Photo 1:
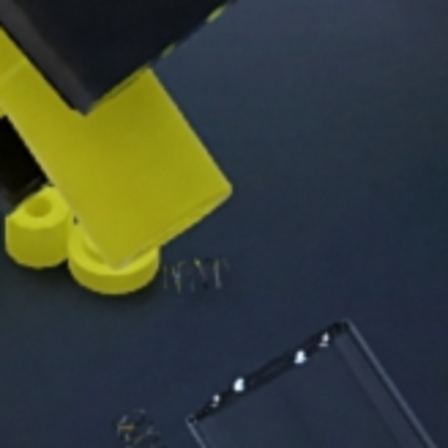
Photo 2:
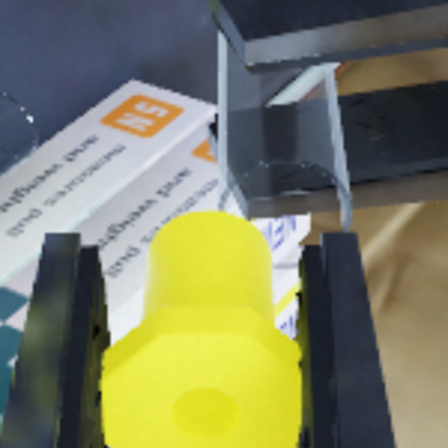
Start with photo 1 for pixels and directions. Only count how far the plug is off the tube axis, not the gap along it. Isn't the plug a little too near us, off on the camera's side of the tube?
No
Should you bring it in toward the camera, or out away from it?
In toward the camera
